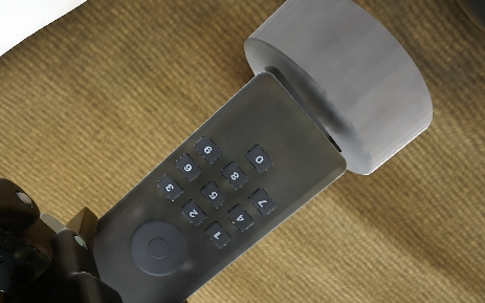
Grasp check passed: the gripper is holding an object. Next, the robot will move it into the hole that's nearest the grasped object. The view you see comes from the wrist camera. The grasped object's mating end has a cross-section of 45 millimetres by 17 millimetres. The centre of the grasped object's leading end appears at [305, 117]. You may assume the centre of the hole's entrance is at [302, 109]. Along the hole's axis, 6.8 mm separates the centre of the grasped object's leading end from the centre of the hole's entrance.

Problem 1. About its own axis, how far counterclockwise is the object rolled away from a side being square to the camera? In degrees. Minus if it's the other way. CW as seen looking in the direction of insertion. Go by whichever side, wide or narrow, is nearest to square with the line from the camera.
-7
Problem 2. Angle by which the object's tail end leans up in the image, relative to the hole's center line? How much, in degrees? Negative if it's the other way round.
+1
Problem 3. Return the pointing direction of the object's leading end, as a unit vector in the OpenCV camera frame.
[0.74, -0.65, -0.21]
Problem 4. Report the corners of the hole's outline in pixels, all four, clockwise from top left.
[262, 66], [276, 65], [344, 154], [324, 146]
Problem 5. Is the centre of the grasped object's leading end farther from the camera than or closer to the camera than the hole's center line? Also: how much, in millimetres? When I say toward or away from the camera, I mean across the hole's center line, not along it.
Closer, 26.0 mm
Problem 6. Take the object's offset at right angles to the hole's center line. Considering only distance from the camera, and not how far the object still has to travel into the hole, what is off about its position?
It is too close to the camera
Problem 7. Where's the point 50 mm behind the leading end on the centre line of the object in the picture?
[197, 210]
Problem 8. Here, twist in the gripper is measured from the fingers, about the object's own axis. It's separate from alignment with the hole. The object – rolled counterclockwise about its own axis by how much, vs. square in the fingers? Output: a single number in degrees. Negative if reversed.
+13
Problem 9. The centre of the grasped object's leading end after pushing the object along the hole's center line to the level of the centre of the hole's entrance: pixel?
[321, 103]
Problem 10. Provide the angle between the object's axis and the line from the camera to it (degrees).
78 degrees
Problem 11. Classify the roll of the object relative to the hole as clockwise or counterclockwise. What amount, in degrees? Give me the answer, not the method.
Counterclockwise, 12 degrees
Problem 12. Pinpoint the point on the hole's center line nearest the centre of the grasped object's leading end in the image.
[289, 121]
